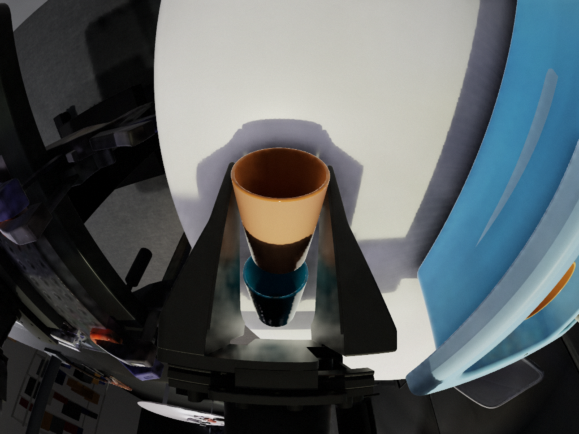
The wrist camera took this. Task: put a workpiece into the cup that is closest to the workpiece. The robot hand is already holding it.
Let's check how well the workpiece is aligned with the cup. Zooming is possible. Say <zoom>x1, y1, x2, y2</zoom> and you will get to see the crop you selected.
<zoom>180, 140, 380, 340</zoom>
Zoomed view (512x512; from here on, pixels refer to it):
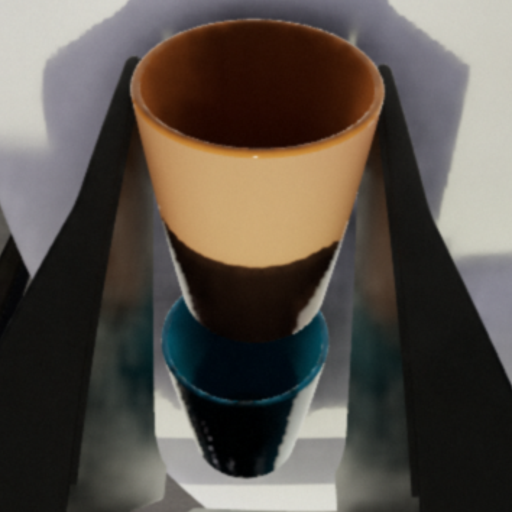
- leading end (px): x=253, y=287
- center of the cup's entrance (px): x=245, y=334
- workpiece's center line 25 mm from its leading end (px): x=255, y=201
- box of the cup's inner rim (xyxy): [167, 277, 323, 400]
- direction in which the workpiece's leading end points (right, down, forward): [-0.04, 0.74, 0.67]
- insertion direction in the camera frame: [-0.04, 0.76, 0.65]
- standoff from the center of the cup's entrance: 21.7 mm
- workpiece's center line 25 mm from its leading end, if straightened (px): x=255, y=199
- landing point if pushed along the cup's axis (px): x=252, y=347

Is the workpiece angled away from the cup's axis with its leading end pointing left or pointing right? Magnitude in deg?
0°

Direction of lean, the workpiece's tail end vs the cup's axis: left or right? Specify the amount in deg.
0°

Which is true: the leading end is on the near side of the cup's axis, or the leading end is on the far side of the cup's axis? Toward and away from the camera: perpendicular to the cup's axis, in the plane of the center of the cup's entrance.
near side

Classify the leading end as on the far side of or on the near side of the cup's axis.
near side

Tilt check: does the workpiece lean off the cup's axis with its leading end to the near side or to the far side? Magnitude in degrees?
1° to the far side
